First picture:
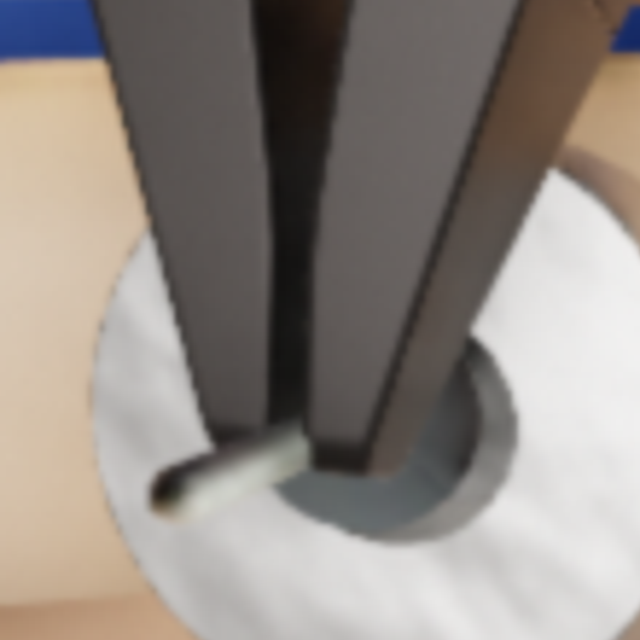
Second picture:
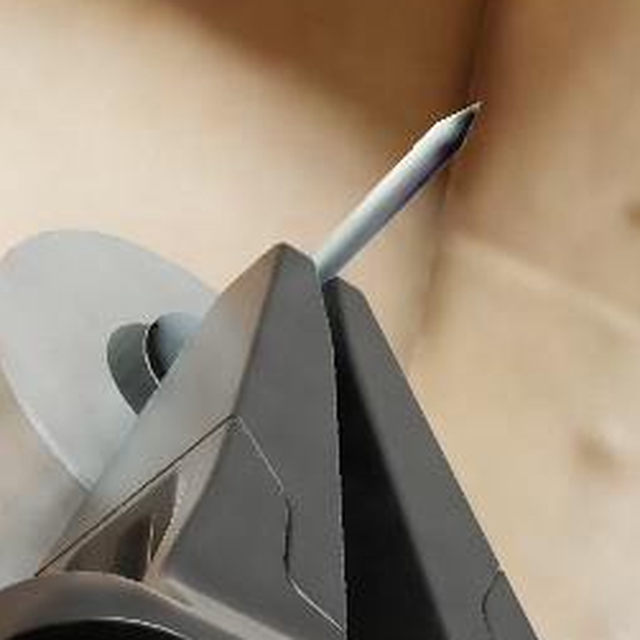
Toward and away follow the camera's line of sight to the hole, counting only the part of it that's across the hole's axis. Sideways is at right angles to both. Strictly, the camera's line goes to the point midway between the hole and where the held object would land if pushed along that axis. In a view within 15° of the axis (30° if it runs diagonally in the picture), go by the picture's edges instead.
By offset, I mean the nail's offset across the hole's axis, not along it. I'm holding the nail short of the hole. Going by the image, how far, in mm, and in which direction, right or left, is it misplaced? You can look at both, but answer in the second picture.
1.7 mm, right
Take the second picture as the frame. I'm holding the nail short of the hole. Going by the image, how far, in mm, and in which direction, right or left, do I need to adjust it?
1.7 mm, left
